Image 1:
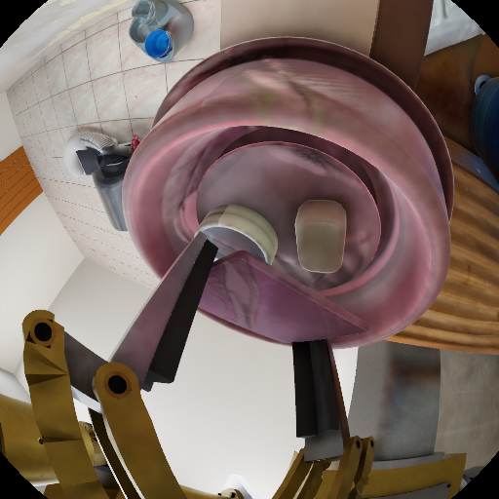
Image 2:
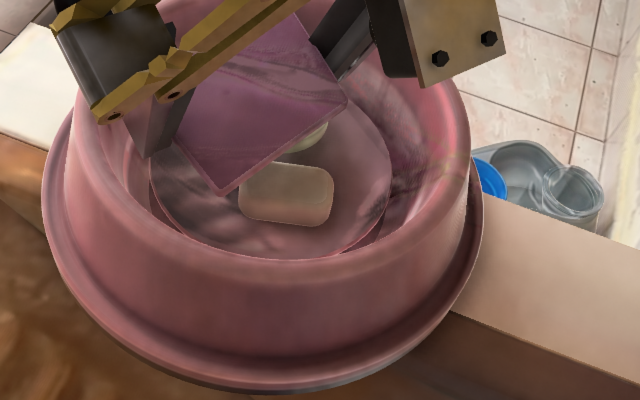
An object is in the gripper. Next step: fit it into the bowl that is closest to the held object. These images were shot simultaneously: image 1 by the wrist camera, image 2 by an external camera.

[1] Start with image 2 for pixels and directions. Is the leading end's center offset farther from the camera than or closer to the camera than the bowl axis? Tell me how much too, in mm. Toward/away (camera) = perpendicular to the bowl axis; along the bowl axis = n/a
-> Farther, 3 mm
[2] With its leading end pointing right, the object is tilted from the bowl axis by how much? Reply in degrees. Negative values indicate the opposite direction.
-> 0
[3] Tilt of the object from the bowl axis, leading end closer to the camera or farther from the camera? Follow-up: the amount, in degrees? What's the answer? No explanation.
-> 0°
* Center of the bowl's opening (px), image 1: [263, 287]
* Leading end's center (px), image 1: [261, 303]
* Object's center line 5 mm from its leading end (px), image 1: [259, 311]
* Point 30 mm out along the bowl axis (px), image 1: [243, 344]
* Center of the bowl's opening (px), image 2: [278, 104]
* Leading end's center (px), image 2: [248, 92]
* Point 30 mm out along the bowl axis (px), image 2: [284, 52]
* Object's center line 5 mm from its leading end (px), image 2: [249, 84]
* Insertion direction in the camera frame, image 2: [-0.13, 0.56, 0.82]
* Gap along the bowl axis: 2 mm
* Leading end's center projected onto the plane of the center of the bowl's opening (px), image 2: [248, 95]
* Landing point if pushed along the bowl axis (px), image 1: [262, 300]
